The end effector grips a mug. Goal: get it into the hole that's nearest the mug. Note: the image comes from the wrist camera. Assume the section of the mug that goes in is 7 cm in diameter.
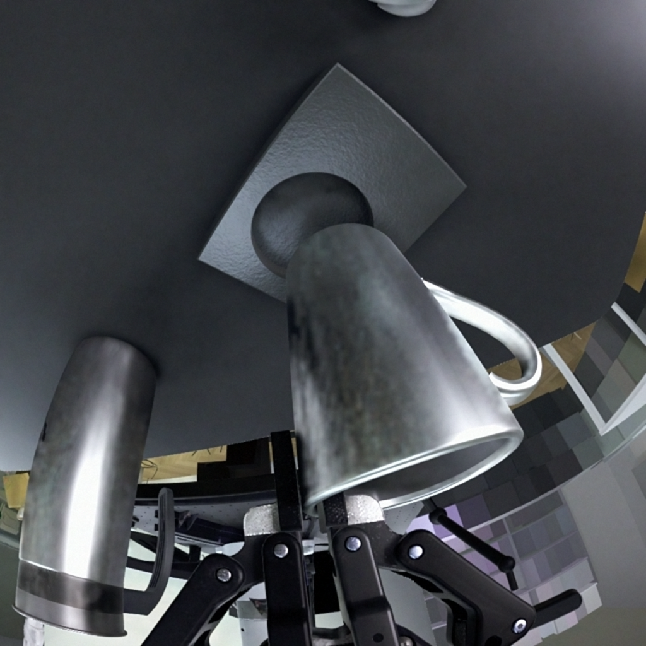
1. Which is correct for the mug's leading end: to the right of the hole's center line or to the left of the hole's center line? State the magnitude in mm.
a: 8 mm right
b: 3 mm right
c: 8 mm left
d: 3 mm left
a

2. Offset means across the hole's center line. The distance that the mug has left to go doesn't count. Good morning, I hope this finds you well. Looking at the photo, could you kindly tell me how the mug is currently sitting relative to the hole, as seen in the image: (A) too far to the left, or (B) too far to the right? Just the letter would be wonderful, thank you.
B

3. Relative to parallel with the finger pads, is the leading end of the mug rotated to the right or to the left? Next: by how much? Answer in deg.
2.9° left

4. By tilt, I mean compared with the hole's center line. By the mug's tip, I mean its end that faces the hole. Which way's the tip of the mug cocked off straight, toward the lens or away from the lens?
Toward

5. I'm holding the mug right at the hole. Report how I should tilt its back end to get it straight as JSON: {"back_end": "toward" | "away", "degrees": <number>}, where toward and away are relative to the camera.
{"back_end": "toward", "degrees": 5.3}

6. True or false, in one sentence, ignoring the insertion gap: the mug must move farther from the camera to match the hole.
False, it must not move farther from the camera.

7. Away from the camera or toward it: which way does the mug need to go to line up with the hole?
toward

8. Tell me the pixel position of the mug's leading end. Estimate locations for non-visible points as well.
[342, 272]

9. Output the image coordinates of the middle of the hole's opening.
[313, 232]

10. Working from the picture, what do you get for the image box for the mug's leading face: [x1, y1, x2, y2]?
[286, 222, 396, 313]

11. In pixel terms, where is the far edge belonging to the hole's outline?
[331, 279]

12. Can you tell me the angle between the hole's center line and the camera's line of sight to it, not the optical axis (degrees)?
26.3

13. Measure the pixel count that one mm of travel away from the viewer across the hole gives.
1.6

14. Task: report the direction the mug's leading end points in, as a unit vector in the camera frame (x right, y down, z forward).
[-0.18, -0.72, 0.67]

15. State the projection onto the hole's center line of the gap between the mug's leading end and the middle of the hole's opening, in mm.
8

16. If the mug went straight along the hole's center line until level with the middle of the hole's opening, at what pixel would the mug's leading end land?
[340, 265]
